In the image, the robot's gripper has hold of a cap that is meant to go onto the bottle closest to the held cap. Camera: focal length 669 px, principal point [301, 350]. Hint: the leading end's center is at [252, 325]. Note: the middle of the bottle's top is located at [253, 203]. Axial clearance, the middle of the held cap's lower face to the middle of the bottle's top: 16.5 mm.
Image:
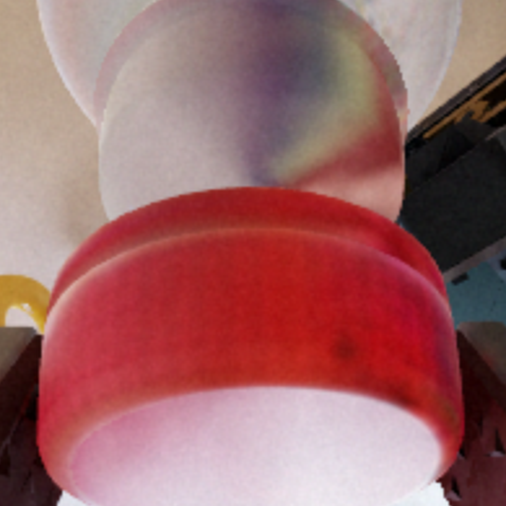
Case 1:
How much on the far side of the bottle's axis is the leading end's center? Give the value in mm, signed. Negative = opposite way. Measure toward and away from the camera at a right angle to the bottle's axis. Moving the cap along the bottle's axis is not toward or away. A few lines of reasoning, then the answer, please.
Leading end at [252, 325], bottle at [253, 203]
Gap along the axis ≈ 16.5 mm
Pushed straight on, it lands at [252, 212]
Its miss has a component of 9.1 px away from the camera
Scale that way ≈ 5.97 px/mm
Offset = 9.1 / 5.97 = 1.5 mm
=> +1.5
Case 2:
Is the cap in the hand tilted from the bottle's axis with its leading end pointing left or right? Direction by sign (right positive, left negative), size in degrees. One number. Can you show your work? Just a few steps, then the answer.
Leading end at [252, 325]
10 mm back along its center line: [255, 407]
If it were straight, that would be at [252, 407]
The difference has a component of 2.4 px right
At about 10.06 px/mm, that's 2.4 / 10.06 = 0.2 mm
Its back end leans asin(0.2 / 10) = 1° that way, so its leading end points left
=> -1
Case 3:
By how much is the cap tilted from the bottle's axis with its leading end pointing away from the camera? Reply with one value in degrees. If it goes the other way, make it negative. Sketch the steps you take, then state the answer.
If it were straight, the cap would be seen about 55° from end-on
It's seen about 55° from end-on
Its back end leans 55 - 55 = 0°
=> 0
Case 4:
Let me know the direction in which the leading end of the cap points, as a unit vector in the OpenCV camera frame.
[-0.06, -0.84, 0.53]
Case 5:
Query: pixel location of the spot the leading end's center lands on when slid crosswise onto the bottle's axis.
[253, 317]
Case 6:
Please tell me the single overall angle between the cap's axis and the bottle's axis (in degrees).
1
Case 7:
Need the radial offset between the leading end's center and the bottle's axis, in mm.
1.5
